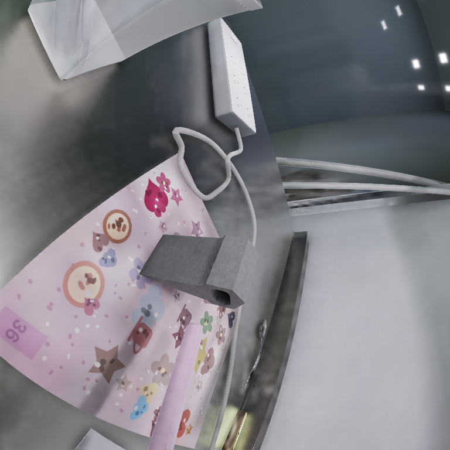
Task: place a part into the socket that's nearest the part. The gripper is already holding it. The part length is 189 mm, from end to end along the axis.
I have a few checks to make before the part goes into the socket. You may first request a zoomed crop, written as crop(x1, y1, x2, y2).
crop(90, 250, 290, 450)
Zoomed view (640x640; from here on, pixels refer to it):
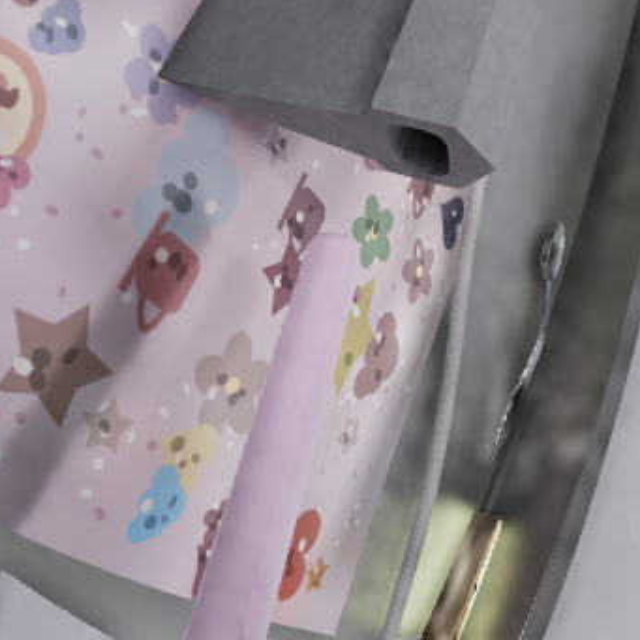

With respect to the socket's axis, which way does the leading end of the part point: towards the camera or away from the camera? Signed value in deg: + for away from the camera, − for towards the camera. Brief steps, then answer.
If it were straight, the part would be seen about 75° from end-on
It's seen about 56° from end-on
Its back end leans 75 - 56 = 19° towards the camera, so its leading end points away from the camera
=> 19

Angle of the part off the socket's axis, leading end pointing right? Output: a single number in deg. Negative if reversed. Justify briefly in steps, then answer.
Leading end at x=336, y=251
50 mm back along its center line: x=257, y=516
If it were straight, that would be at x=232, y=512
The difference has a component of 26.8 px right
At about 6.89 px/mm, that's 26.8 / 6.89 = 3.9 mm
Its back end leans asin(3.9 / 50) = 4° that way, so its leading end points left
=> -4
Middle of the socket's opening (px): x=417, y=151
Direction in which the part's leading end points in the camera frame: [0.14, -0.46, 0.88]
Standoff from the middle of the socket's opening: 23.7 mm
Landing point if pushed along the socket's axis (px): x=380, y=139
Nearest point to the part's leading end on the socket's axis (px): x=377, y=265
